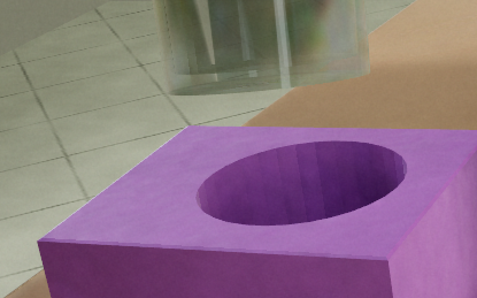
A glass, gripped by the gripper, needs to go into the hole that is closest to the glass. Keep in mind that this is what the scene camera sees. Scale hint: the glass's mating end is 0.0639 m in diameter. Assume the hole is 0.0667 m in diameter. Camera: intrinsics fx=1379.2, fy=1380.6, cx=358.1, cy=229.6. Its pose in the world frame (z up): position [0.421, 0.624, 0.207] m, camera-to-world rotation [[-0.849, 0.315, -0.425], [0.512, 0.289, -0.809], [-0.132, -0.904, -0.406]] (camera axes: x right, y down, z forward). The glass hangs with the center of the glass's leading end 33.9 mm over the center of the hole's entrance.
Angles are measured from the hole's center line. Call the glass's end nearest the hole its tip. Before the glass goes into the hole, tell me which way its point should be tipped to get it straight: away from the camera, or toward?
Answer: Away

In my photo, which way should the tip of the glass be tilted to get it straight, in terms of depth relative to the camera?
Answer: Away from the camera

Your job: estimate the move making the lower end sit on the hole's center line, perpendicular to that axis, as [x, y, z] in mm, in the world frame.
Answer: [-5.3, 0.6, 0.0]

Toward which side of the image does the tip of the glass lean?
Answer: Left

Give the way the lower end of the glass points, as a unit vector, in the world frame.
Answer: [0.15, 0.18, -0.97]

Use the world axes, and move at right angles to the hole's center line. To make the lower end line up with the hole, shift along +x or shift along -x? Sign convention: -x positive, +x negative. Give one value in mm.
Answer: +5.3

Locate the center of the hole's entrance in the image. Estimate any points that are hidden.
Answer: (301, 180)

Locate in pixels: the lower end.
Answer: (268, 82)

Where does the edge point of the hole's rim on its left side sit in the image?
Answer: (195, 197)

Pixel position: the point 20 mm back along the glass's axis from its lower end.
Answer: (261, 15)

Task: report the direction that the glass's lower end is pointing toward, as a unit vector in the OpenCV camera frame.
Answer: [0.10, 0.98, 0.18]

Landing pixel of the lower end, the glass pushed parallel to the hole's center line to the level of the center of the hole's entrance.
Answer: (285, 185)

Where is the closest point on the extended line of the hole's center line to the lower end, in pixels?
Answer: (284, 77)
